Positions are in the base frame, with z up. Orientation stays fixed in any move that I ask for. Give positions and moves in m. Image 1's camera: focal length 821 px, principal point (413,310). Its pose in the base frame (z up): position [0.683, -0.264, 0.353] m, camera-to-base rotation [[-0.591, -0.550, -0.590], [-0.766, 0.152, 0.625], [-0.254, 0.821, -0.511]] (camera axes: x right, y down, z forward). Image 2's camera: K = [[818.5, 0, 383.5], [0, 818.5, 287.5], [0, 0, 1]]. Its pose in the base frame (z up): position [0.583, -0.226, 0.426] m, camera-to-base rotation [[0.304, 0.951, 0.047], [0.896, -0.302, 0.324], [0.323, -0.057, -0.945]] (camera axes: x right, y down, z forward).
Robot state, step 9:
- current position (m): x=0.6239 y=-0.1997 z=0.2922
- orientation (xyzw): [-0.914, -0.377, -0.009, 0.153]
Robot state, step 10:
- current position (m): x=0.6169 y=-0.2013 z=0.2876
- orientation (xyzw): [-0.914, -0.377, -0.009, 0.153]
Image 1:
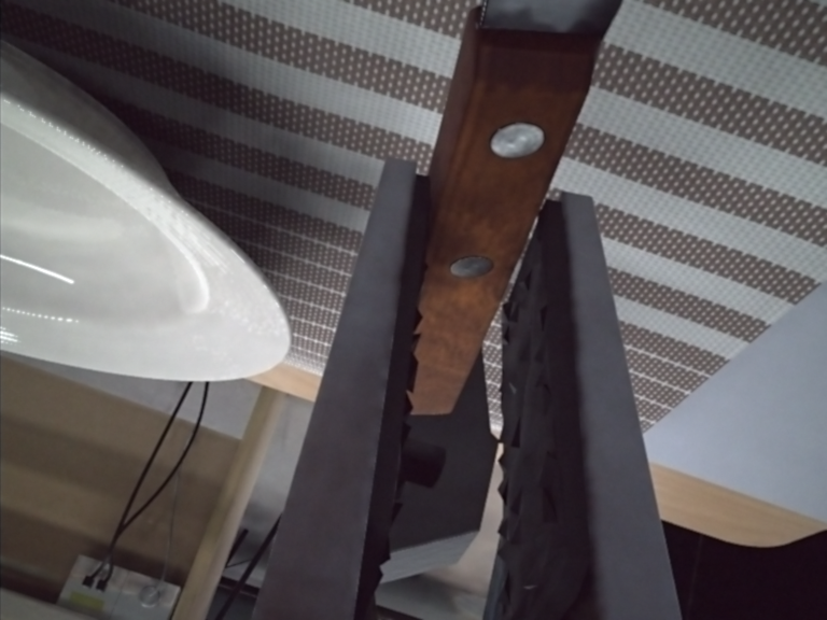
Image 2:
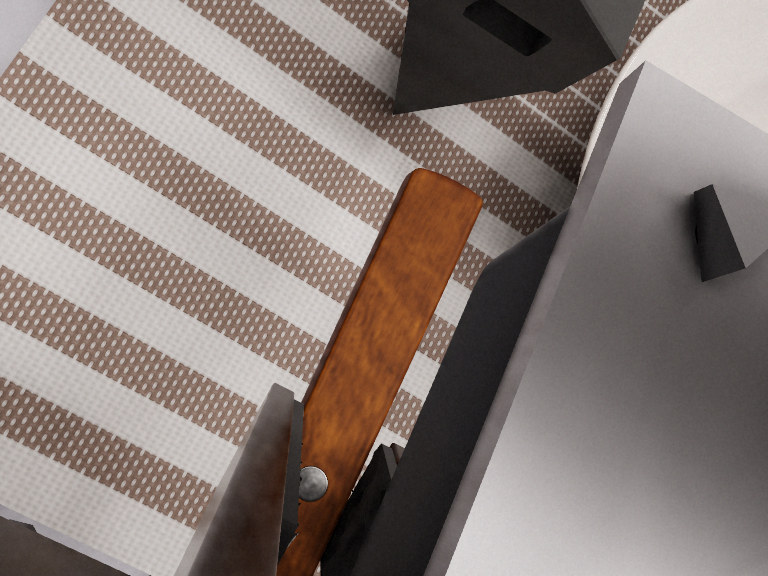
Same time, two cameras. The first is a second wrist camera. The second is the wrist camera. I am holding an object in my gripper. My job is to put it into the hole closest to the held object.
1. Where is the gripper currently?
x=0.6169 y=-0.2013 z=0.2876
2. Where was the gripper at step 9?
x=0.6239 y=-0.1997 z=0.2922
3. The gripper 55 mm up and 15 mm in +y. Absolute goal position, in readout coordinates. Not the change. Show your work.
Now at x=0.6169 y=-0.2013 z=0.2876
Move by x=0.0000 y=0.0150 z=0.0550
x: 0.6169 + 0.0000 = 0.6169
y: -0.2013 + 0.0150 = -0.1863
z: 0.2876 + 0.0550 = 0.3426
=> x=0.6169 y=-0.1863 z=0.3426
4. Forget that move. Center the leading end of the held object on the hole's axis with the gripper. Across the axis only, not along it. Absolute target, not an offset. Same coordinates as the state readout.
x=0.6150 y=-0.2032 z=0.2885
